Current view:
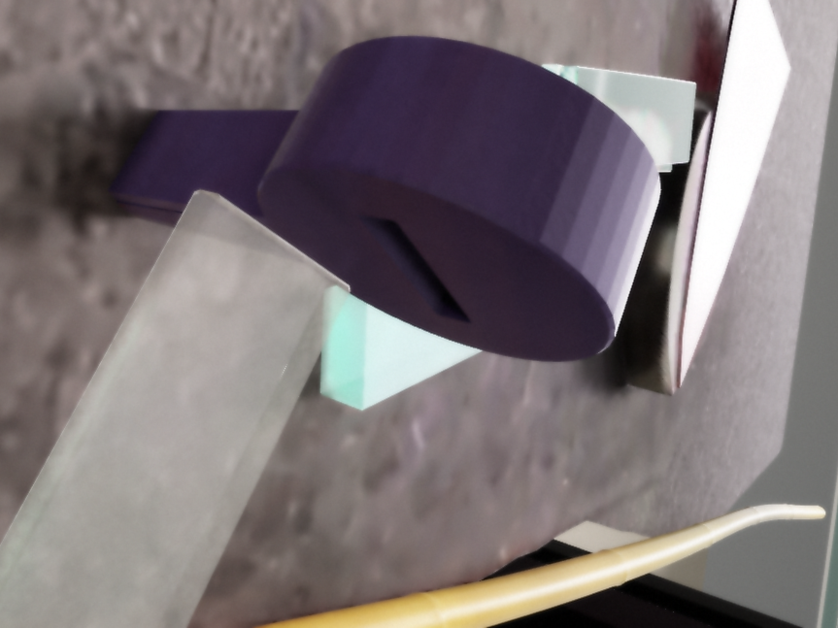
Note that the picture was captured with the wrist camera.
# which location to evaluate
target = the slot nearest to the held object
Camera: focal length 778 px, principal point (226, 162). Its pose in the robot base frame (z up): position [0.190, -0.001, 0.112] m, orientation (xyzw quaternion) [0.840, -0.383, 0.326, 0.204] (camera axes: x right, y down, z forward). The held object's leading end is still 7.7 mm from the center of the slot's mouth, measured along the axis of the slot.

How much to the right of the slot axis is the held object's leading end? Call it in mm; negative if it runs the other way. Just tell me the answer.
-19
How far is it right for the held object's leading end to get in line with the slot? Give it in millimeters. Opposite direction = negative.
+19
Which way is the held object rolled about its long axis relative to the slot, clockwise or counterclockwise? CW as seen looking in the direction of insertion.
Counterclockwise
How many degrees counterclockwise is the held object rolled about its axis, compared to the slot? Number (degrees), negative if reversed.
+9
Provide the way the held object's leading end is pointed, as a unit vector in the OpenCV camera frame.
[0.47, -0.86, 0.21]
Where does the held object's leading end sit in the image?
(278, 240)
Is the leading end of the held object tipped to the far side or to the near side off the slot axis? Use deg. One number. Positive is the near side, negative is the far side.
+9
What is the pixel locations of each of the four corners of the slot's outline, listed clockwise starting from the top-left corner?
(355, 214), (395, 220), (473, 323), (436, 314)
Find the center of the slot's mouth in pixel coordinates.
(417, 272)
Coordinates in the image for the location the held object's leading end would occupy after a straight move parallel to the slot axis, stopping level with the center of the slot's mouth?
(303, 192)
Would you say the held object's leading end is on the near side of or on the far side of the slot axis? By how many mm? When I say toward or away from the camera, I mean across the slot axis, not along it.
Near side, 9 mm
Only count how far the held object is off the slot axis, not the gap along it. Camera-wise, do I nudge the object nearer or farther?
farther
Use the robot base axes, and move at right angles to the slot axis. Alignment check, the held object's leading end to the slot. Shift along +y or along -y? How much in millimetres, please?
-y, 18 mm
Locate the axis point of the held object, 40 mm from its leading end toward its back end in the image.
(130, 525)
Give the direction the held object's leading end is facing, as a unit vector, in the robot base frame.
[0.98, 0.17, 0.10]
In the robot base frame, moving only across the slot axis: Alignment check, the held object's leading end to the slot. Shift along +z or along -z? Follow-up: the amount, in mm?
+z, 10 mm
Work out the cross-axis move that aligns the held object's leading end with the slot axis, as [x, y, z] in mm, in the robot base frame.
[1.0, -18.3, 9.9]
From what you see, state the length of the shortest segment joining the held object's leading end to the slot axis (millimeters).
21 mm
